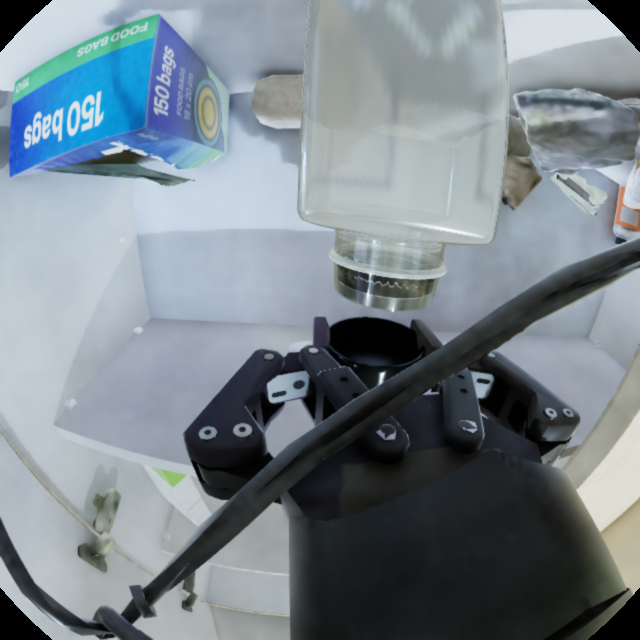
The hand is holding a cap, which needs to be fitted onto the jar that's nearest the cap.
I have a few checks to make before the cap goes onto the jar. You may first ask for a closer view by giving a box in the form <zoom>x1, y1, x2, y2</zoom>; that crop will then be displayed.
<zoom>290, 220, 500, 430</zoom>
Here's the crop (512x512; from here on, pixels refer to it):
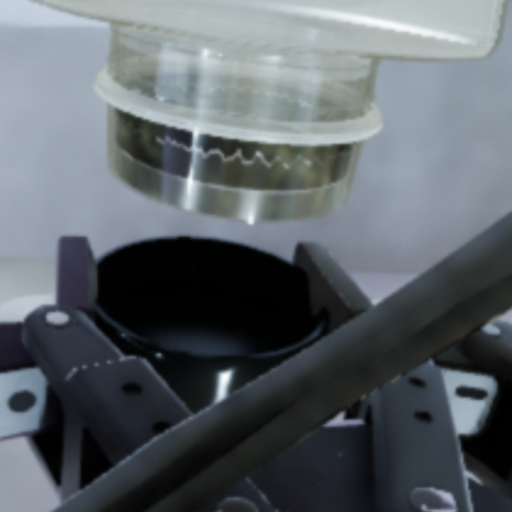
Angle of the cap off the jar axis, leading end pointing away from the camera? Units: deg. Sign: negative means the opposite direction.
+1
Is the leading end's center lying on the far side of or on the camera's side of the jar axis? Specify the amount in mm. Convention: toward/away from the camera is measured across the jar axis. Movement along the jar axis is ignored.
Far side, 0.5 mm
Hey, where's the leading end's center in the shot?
(208, 288)
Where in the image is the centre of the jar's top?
(228, 171)
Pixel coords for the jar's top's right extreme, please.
(348, 190)
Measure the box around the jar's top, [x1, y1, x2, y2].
[108, 133, 348, 224]
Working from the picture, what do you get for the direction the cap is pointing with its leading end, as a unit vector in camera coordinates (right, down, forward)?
[0.03, -0.90, -0.43]
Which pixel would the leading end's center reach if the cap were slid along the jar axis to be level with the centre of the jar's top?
(226, 170)
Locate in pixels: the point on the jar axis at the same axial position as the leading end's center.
(210, 289)
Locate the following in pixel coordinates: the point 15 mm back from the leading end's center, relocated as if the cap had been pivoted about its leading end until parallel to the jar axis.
(198, 345)
